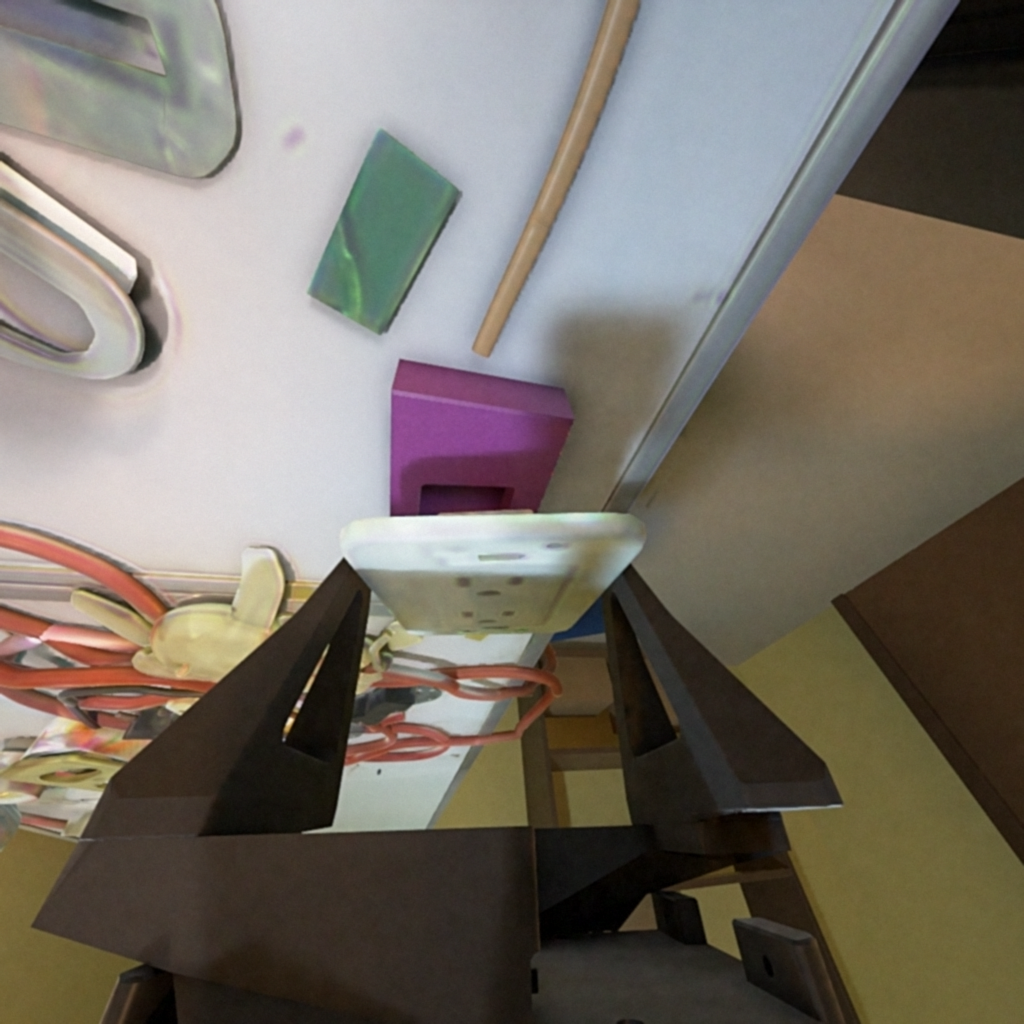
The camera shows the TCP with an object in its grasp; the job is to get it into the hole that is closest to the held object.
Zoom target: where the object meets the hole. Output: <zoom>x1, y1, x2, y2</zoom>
<zoom>390, 390, 640, 640</zoom>
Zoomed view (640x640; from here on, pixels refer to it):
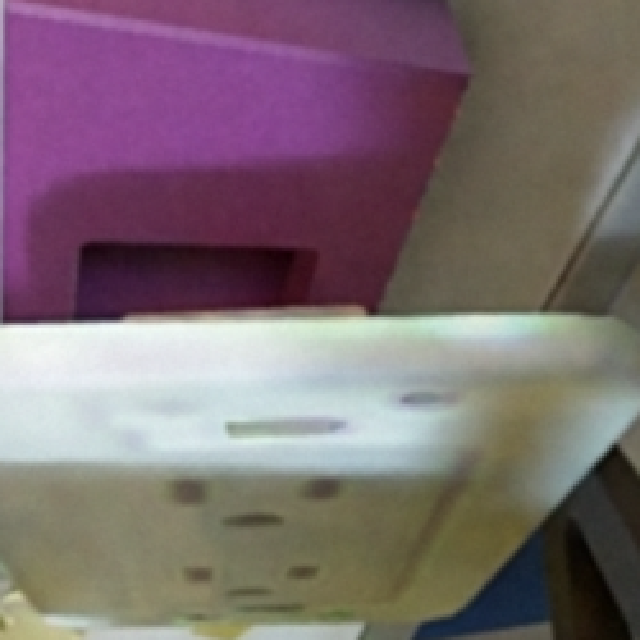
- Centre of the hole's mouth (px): [173, 378]
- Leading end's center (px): [244, 399]
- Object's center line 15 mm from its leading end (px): [241, 490]
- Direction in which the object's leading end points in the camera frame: [0.00, -0.87, 0.49]
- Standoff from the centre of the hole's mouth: 9.6 mm
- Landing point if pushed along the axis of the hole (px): [242, 353]
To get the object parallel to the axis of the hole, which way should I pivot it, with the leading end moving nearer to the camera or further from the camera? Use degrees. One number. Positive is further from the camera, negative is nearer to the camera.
14
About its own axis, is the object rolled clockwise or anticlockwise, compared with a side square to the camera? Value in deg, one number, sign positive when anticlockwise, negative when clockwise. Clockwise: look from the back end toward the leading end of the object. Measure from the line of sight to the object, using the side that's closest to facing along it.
2
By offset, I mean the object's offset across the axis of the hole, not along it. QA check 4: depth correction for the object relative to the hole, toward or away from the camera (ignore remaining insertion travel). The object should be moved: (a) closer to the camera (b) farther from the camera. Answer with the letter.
b
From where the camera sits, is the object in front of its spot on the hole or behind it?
in front
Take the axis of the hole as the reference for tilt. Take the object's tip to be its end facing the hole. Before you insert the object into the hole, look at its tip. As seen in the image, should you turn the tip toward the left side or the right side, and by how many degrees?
The left side, 3 degrees
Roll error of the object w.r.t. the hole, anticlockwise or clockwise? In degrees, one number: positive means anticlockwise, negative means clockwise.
11
